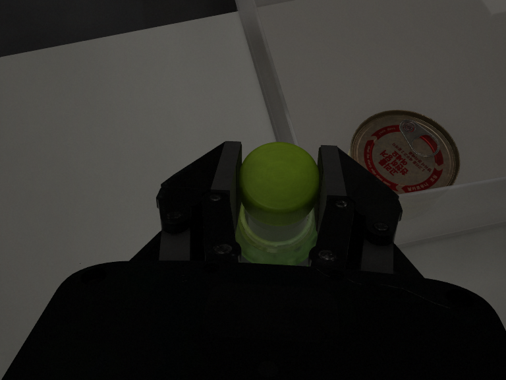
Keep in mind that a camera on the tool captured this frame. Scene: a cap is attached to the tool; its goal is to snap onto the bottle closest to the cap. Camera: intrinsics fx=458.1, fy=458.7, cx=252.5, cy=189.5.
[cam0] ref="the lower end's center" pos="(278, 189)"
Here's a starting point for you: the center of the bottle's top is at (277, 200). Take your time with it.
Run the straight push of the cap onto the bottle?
Not yet. Shift the cap 4 mm nearer to the camera. Then slide it straight on.
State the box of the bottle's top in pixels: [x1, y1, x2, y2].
[244, 171, 310, 231]
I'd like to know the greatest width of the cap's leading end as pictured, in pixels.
79
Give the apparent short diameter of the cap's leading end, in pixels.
70
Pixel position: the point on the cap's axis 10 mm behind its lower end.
(279, 177)
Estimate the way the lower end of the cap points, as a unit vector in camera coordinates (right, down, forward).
[0.03, 0.43, 0.90]
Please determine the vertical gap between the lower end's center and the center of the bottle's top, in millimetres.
2
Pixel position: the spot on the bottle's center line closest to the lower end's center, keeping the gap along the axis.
(277, 197)
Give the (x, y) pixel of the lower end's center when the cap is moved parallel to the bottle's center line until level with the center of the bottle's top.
(278, 192)
